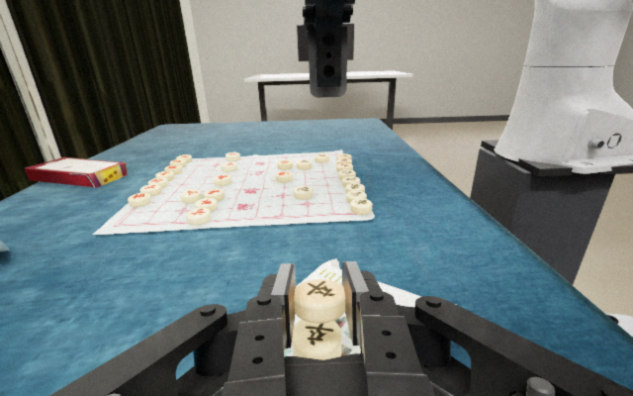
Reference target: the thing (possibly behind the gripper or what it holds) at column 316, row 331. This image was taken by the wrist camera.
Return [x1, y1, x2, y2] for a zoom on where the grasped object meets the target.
[250, 256, 390, 396]
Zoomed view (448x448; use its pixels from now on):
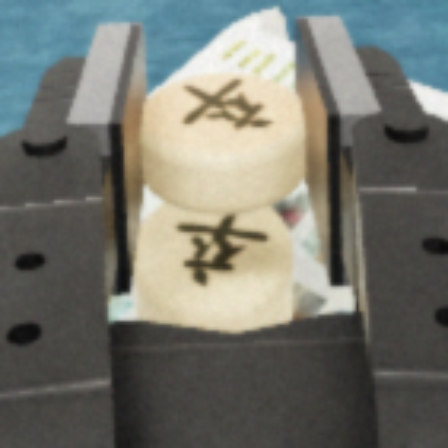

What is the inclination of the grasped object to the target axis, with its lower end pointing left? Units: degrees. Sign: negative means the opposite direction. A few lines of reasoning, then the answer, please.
Lower end at (224, 168)
10 mm back along its center line: (222, 107)
If it were straight, that would be at (222, 115)
The difference has a component of 0.2 px left
At about 6.86 px/mm, that's 0.2 / 6.86 = 0.0 mm
Its top leans asin(0.0 / 10) = 0° that way
Final answer: 0

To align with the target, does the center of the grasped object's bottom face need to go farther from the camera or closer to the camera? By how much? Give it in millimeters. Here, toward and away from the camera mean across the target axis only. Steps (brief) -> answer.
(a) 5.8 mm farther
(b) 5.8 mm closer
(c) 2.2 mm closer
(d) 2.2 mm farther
Lower end at (224, 168), target at (212, 242)
Gap along the axis ≈ 17.2 mm
Pushed straight on, it lands at (226, 253)
Its miss has a component of 11.1 px closer to the camera
Scale that way ≈ 5.11 px/mm
Offset = 11.1 / 5.11 = 2.2 mm
Final answer: d

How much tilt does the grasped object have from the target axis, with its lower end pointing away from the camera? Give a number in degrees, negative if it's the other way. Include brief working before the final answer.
Lower end at (224, 168)
10 mm back along its center line: (222, 107)
If it were straight, that would be at (222, 115)
The difference has a component of 9.1 px farther from the camera
At about 4.66 px/mm, that's 9.1 / 4.66 = 2.0 mm
Its top leans asin(2.0 / 10) = 12° that way, so its lower end points closer to the camera
Final answer: -12

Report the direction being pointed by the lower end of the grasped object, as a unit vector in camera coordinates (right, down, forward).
[0.03, 0.97, 0.22]

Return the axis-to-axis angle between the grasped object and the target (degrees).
11
